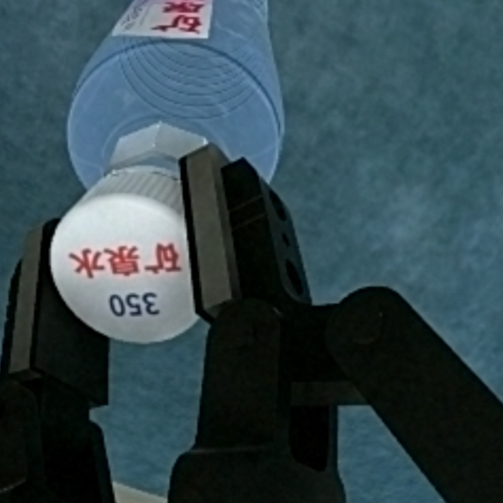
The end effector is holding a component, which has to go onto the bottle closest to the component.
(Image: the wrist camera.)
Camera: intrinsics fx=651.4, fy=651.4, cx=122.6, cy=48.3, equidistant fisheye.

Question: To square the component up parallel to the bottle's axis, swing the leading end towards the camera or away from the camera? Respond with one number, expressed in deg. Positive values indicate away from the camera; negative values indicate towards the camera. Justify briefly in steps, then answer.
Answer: If it were straight, the component would be seen about 37° from end-on
It's seen about 29° from end-on
Its tail end leans 37 - 29 = 8° towards the camera, so its leading end points away from the camera
Answer: -8

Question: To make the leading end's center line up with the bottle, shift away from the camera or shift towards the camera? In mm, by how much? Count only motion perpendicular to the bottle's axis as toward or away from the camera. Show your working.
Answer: Leading end at [150, 238], bottle at [156, 206]
Gap along the axis ≈ 5.9 mm
Pushed straight on, it lands at [154, 223]
Its miss has a component of 17.1 px away from the camera
Scale that way ≈ 3.77 px/mm
Offset = 17.1 / 3.77 = 4.5 mm
Answer: 4.5 mm towards

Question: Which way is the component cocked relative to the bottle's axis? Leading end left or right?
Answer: right
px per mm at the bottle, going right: 4.6
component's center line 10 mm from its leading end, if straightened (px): [143, 267]
